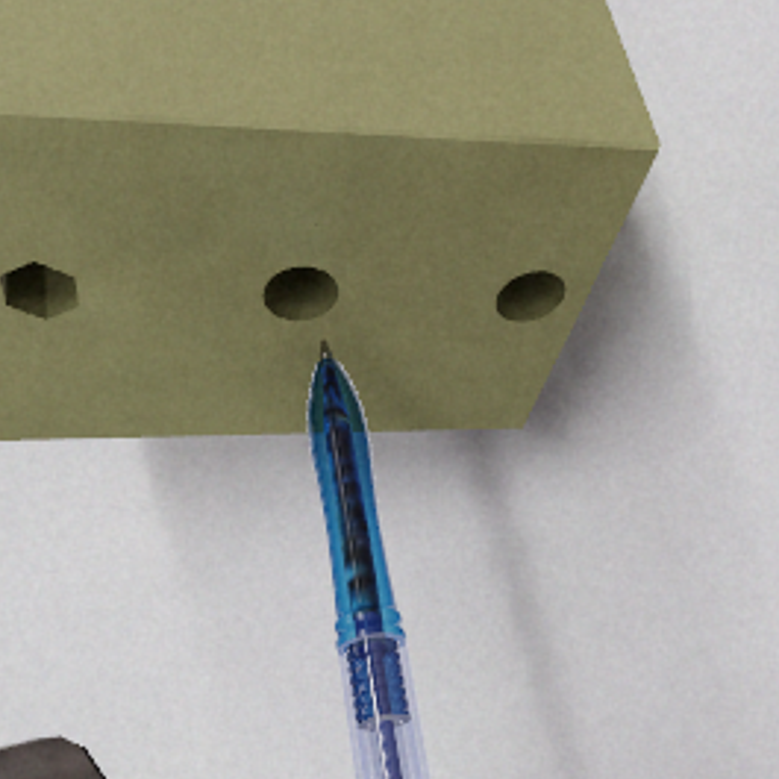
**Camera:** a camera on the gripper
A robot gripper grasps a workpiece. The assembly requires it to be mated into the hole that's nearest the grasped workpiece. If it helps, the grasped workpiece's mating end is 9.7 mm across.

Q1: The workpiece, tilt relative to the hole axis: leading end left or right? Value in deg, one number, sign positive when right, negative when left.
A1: 0.2

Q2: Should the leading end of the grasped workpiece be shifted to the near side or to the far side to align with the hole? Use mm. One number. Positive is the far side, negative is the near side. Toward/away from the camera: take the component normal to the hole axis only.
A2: -3.2

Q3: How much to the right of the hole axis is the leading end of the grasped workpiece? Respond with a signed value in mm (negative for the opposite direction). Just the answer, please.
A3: 2.5

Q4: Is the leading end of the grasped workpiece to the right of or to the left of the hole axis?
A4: right

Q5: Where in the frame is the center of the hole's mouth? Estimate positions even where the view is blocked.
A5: (301, 294)

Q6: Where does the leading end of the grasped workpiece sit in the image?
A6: (323, 339)

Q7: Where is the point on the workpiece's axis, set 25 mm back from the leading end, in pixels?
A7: (343, 465)

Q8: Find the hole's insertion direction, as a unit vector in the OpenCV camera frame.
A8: [-0.17, -0.90, 0.40]

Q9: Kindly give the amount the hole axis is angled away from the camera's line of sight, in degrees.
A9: 47.4

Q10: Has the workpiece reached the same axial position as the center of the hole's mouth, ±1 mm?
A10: no

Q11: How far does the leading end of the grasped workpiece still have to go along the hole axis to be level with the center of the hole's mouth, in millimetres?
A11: 7.3 mm

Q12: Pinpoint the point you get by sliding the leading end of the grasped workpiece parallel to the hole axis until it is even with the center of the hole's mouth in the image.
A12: (318, 305)

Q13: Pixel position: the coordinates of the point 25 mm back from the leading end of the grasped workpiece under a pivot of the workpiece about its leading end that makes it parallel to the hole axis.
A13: (343, 464)

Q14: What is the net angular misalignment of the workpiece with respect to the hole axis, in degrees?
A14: 1.1
